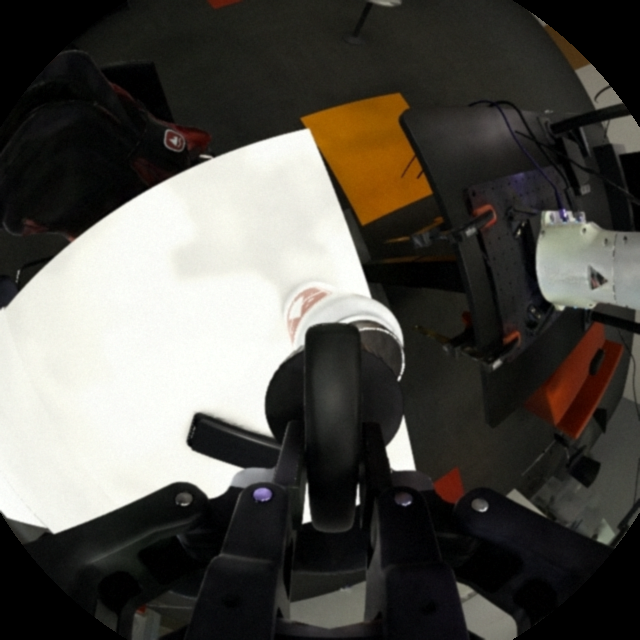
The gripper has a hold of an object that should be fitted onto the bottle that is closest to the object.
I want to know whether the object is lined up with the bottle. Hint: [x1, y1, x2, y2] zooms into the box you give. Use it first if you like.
[160, 230, 420, 490]
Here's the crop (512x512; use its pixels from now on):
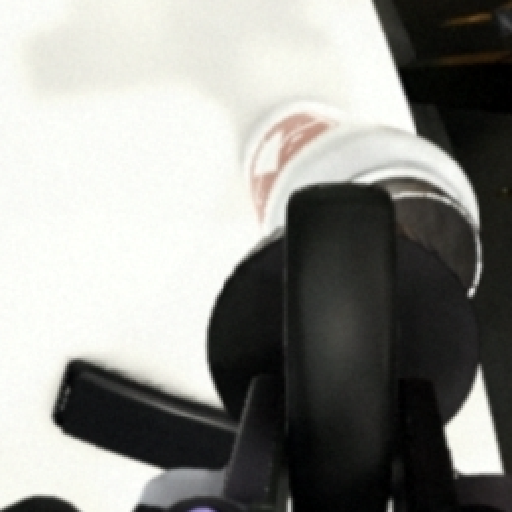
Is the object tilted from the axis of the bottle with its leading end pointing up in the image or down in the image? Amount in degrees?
5° down
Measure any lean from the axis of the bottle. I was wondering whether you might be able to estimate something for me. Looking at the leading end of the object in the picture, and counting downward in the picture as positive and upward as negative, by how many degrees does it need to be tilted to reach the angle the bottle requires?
-5°
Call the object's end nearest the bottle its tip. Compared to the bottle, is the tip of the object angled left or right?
Right.
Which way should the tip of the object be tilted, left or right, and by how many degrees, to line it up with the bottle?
Left, 14 degrees
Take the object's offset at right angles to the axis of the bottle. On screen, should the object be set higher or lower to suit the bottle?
higher
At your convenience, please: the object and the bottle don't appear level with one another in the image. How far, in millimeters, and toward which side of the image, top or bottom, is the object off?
Toward the bottom, 2.9 mm
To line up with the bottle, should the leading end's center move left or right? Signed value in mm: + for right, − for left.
+29.6
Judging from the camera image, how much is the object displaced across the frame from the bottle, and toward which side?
29.6 mm toward the left
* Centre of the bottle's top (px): (409, 272)
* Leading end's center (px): (343, 325)
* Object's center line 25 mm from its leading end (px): (342, 366)
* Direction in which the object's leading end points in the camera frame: [0.06, -0.12, 0.99]
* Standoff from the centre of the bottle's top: 26.9 mm
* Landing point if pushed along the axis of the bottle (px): (325, 287)
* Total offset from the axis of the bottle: 29.8 mm
